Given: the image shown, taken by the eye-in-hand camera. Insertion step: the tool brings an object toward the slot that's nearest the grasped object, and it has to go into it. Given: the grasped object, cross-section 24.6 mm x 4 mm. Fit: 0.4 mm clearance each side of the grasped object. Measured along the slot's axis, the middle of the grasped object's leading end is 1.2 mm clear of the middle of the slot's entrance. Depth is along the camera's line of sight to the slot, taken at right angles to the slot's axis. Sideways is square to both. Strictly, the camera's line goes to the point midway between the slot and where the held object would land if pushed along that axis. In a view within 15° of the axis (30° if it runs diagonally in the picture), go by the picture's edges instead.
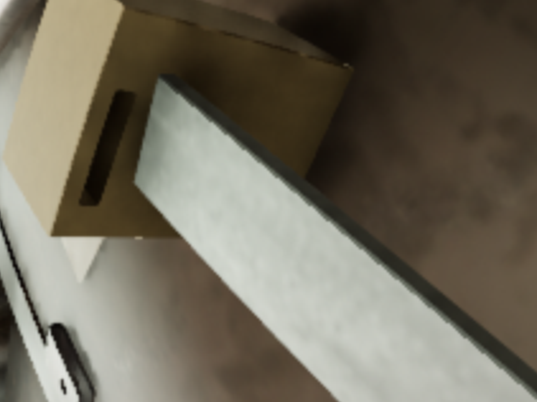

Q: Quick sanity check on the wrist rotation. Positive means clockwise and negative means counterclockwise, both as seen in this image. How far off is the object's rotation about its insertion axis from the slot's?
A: -10°

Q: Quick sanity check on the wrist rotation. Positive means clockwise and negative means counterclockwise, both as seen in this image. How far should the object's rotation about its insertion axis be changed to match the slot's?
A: 10°

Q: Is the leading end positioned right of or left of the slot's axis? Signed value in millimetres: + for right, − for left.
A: 9

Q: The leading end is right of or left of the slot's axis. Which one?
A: Right

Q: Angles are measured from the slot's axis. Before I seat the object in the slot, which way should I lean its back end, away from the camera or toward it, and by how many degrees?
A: Toward the camera, by 4 degrees.

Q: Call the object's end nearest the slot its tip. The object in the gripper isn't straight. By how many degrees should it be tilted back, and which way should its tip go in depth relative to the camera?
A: 4°, tip away from the camera
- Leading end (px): [152, 129]
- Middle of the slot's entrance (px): [106, 150]
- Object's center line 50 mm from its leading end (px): [319, 288]
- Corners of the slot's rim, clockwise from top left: [116, 89], [137, 92], [98, 206], [78, 205]
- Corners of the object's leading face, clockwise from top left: [157, 72], [175, 72], [149, 181], [132, 183]
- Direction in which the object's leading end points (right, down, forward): [-0.61, -0.53, 0.58]
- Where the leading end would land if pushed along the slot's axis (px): [149, 126]
